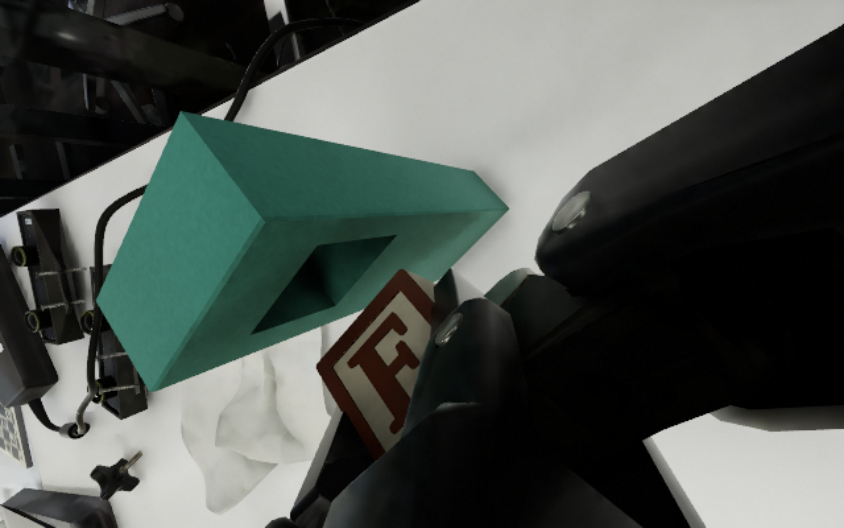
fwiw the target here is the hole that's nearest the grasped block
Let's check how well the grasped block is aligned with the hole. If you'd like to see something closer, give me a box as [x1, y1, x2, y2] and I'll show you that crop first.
[190, 130, 550, 490]
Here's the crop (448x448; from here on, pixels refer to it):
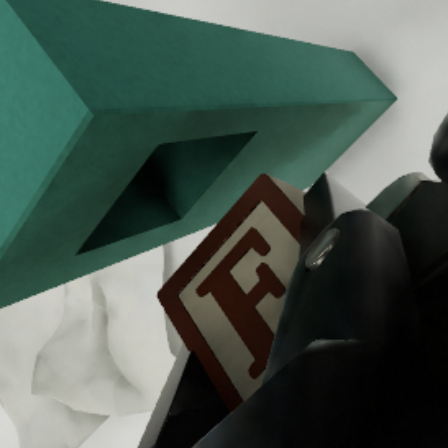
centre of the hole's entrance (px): (172, 189)
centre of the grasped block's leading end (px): (253, 244)
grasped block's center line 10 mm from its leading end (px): (282, 282)
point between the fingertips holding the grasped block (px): (298, 286)
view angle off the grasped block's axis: 63°
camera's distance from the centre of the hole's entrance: 10.2 cm
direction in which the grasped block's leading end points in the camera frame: [-0.59, -0.62, 0.52]
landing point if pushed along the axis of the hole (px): (196, 174)
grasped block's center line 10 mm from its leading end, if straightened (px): (285, 285)

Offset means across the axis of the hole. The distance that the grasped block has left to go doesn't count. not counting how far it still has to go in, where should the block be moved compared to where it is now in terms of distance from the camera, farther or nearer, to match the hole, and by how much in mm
nearer, 2 mm

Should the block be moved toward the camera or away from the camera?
toward the camera

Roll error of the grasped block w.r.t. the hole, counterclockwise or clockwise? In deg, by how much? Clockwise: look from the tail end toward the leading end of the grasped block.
clockwise, 15°

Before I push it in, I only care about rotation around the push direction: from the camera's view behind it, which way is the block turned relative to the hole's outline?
Clockwise

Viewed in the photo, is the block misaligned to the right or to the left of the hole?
Right

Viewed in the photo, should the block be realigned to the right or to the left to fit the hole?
Left

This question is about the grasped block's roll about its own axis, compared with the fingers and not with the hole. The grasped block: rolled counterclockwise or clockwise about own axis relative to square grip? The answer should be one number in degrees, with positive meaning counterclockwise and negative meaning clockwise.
-2

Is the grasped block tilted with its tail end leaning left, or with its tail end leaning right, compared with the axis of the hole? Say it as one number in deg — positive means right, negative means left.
-1

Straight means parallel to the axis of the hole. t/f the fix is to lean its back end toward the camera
false

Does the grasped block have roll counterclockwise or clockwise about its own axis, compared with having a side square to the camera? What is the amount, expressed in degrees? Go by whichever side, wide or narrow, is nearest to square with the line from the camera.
counterclockwise, 20°
